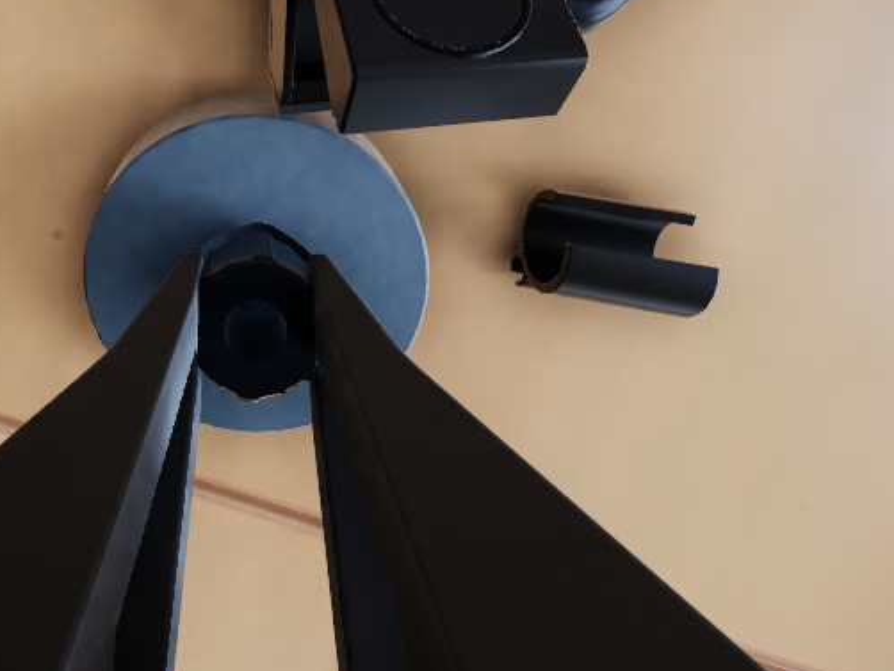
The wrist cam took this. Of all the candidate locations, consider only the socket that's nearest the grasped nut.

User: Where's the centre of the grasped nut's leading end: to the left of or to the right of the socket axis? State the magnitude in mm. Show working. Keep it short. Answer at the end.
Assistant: Leading end at (255, 292), socket at (254, 281)
Gap along the axis ≈ 6.7 mm
Pushed straight in, it lands at (254, 272)
Its miss has a component of 0.8 px to the right
Scale that way ≈ 5.51 px/mm
Offset = 0.8 / 5.51 = 0.1 mm
=> 0.1 mm right
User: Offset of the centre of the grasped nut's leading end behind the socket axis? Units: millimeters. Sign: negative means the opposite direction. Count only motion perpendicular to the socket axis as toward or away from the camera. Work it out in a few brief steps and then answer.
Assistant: Leading end at (255, 292), socket at (254, 281)
Gap along the axis ≈ 6.7 mm
Pushed straight in, it lands at (254, 272)
Its miss has a component of 9.6 px toward the viewer
Scale that way ≈ 5.07 px/mm
Offset = 9.6 / 5.07 = 1.9 mm
=> -1.9
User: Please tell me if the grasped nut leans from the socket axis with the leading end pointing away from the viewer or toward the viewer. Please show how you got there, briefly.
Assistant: Leading end at (255, 292)
10 mm back along its center line: (255, 315)
If it were straight, that would be at (256, 326)
The difference has a component of 10.7 px toward the viewer
At about 5.81 px/mm, that's 10.7 / 5.81 = 1.8 mm
Its rear end leans asin(1.8 / 10) = 10° that way, so its leading end points away from the viewer
=> Away
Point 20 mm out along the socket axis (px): (256, 350)
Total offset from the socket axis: 1.9 mm
